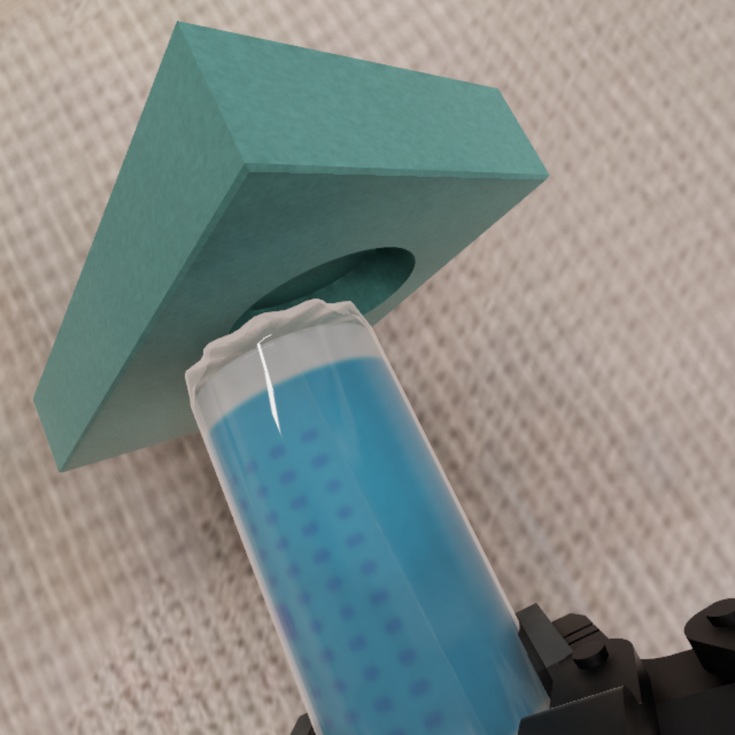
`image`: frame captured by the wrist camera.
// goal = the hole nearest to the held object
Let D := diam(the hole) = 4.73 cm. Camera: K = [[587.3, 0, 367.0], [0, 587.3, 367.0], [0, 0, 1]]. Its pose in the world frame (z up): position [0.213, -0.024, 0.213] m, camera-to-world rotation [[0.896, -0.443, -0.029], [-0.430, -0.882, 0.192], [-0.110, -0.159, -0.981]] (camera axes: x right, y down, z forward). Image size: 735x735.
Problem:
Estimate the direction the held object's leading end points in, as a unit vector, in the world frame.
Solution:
[0.00, 1.00, -0.09]
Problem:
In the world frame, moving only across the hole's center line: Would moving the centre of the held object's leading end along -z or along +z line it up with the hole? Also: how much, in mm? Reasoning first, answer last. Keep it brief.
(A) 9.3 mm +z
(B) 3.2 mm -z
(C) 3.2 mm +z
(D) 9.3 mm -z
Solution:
Move right ≈ 14.7 mm, along [0.99, 0.00, -0.11]
Move to the far side ≈ -4.9 mm, along [-0.11, 0.00, -0.99]
z: 14.7 × -0.11 + -4.9 × -0.99 = 3.2 mm
Final answer: C
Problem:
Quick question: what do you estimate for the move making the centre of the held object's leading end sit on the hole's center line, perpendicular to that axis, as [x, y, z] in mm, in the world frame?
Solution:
[15.1, 0.0, 3.3]
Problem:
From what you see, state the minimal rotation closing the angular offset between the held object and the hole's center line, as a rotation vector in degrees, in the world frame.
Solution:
[5, 0, 0]
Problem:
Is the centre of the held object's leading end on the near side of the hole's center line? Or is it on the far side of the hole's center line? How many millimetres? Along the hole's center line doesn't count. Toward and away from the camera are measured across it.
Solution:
far side, 4.9 mm
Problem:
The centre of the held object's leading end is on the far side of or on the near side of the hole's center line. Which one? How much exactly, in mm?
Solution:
far side, 4.9 mm
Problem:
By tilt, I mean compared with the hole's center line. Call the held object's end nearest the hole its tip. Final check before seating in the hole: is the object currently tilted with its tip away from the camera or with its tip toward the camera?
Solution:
It is tilted with its tip 5° away from the camera.
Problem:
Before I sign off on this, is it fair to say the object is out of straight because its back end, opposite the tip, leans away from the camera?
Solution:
No
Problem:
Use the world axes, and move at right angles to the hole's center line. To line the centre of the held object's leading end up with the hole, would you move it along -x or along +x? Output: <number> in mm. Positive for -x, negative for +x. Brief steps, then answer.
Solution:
Move right ≈ 14.7 mm, along [0.99, 0.00, -0.11]
Move to the far side ≈ -4.9 mm, along [-0.11, 0.00, -0.99]
x: 14.7 × 0.99 + -4.9 × -0.11 = 15.1 mm
Final answer: -15.1
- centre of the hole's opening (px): (324, 305)
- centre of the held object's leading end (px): (274, 346)
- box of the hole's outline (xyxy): [228, 247, 414, 354]
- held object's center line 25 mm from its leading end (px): (315, 440)
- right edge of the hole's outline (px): (415, 263)
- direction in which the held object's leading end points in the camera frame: [-0.42, -0.87, 0.27]
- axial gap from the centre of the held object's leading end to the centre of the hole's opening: 2.6 mm
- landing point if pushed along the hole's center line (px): (270, 337)
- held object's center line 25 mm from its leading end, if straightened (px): (318, 441)
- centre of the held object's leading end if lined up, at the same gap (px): (328, 315)
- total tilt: 5 degrees
